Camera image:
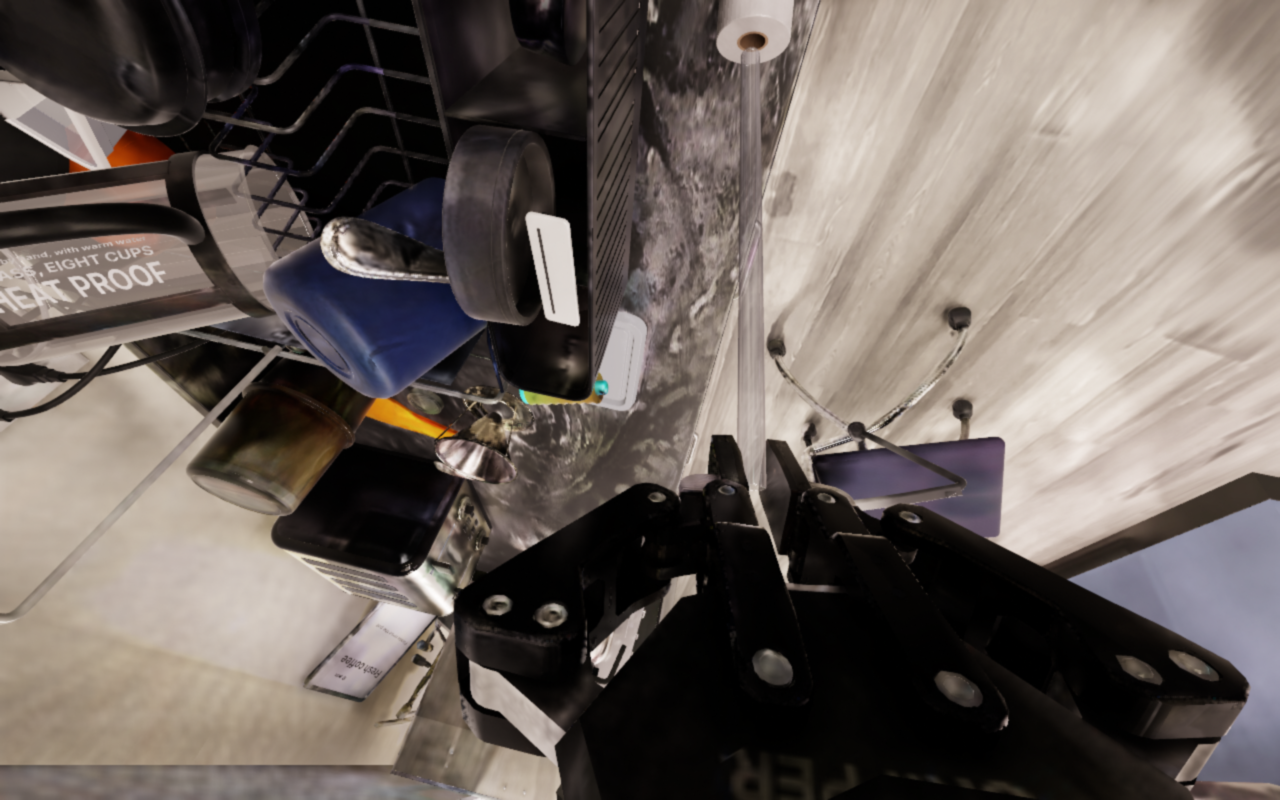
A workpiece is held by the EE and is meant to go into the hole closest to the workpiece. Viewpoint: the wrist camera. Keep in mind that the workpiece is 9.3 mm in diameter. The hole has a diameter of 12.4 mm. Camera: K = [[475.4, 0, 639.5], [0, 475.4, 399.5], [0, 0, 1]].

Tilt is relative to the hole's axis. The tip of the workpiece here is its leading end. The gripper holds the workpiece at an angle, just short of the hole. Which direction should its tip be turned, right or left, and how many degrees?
Right, 3 degrees

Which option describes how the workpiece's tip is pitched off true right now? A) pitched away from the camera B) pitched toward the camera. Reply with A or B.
A
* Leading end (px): (750, 56)
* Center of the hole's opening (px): (752, 42)
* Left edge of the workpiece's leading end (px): (740, 57)
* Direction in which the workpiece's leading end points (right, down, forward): [0.09, -0.92, 0.39]
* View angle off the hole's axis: 58°
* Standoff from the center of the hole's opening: 7 mm
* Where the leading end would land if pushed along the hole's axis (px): (751, 41)
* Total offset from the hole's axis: 1 mm
